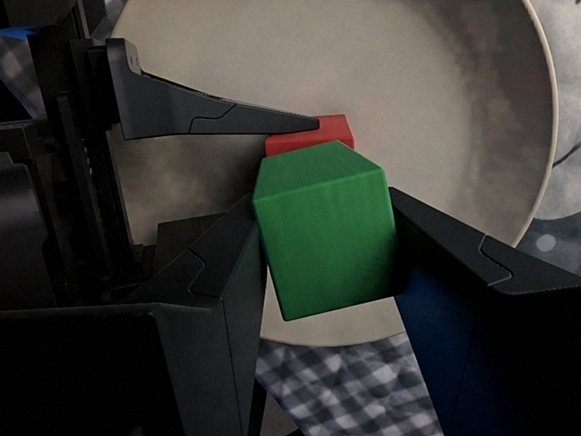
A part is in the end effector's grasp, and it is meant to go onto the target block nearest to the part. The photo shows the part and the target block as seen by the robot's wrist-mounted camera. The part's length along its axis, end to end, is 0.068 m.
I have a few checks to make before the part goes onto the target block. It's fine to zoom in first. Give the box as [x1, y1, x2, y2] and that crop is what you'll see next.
[190, 110, 450, 370]
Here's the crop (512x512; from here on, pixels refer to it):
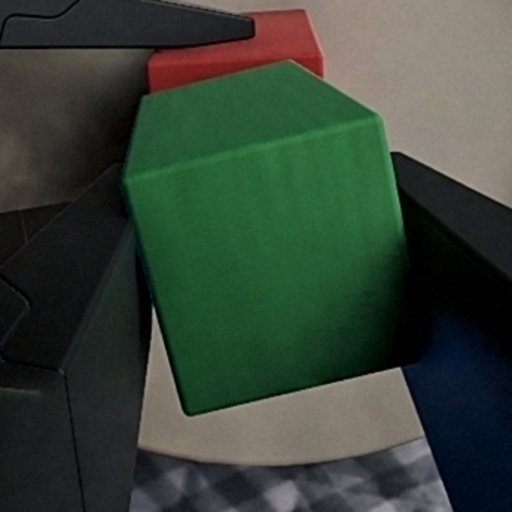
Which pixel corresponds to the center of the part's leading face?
(233, 153)
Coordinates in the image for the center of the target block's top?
(237, 144)
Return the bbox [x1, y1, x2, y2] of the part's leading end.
[139, 57, 324, 244]
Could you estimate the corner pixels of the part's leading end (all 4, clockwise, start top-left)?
(139, 96), (292, 57), (324, 208), (178, 244)
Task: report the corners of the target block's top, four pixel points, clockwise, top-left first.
(143, 62), (324, 51), (327, 223), (158, 229)
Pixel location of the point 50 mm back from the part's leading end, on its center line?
(262, 228)
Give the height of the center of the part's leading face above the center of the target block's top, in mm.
3.8 mm
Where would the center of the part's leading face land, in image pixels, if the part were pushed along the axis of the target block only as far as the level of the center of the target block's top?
(234, 147)
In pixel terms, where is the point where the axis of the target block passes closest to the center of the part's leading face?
(237, 150)
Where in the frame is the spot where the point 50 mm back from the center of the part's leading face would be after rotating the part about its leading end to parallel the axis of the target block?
(218, 268)
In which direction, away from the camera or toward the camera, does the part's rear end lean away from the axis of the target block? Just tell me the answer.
toward
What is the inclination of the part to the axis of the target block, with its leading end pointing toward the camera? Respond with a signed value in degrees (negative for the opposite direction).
-7
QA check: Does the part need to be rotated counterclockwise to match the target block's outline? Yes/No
No
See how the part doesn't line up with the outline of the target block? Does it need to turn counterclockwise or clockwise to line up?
clockwise
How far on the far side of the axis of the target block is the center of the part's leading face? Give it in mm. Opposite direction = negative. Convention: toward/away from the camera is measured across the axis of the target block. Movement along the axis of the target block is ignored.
0.6
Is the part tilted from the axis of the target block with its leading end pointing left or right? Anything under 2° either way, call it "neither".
left
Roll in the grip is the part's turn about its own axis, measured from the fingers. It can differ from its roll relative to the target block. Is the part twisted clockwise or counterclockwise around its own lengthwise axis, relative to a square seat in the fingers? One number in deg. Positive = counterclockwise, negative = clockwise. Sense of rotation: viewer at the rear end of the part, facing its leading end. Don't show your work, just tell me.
11
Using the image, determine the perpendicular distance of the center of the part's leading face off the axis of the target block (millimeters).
0.8 mm
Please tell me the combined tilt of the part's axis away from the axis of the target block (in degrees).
9°
